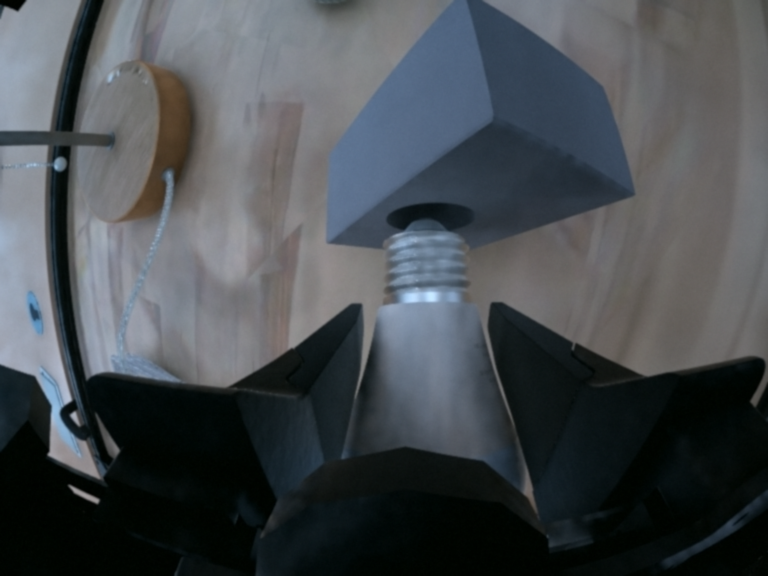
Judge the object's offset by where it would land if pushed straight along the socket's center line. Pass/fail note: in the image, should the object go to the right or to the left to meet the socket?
To the right
